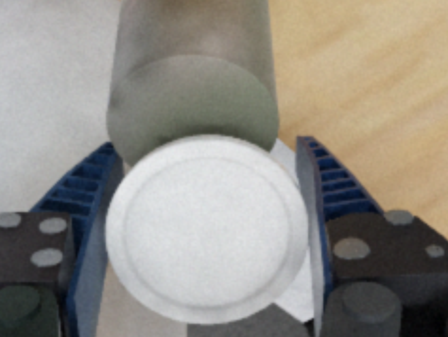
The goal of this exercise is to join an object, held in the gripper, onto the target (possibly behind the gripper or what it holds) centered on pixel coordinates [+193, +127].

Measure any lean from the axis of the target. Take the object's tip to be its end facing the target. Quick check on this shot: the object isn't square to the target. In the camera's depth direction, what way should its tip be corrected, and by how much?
Toward the camera, 22°
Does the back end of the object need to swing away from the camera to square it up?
Yes
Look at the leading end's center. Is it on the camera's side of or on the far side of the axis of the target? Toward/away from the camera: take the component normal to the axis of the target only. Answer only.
far side
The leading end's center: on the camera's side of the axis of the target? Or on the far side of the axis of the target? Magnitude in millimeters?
far side, 10 mm
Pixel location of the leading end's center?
[208, 227]
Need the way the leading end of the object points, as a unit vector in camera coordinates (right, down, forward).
[-0.02, -0.37, 0.93]
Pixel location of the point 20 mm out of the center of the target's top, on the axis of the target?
[192, 190]
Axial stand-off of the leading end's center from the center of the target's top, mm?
21 mm
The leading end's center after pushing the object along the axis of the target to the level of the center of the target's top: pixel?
[207, 161]
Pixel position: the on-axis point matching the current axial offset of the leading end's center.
[192, 193]
